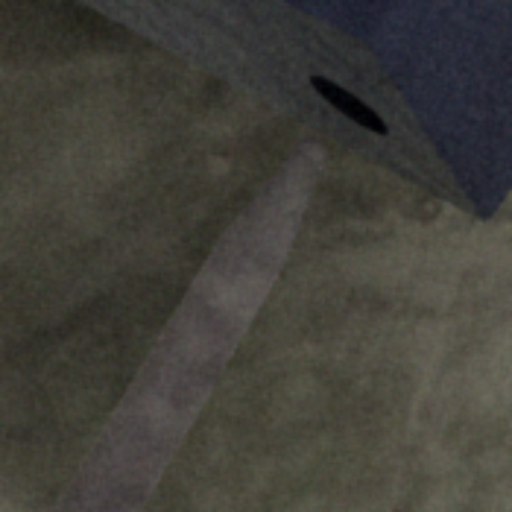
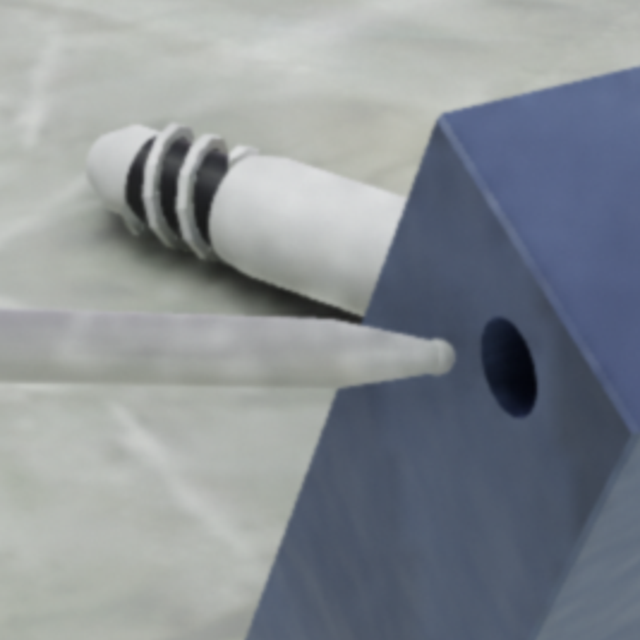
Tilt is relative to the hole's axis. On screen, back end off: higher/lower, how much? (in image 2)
Higher, 14°
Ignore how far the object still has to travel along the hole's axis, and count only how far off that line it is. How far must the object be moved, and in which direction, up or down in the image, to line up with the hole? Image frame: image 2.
2 mm down
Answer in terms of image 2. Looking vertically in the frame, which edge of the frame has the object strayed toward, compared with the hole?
The top edge
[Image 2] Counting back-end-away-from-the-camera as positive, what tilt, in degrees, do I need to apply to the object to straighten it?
6 degrees
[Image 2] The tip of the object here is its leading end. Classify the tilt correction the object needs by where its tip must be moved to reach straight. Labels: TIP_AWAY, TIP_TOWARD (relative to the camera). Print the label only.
TIP_TOWARD
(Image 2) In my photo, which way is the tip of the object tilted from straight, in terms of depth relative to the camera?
Away from the camera
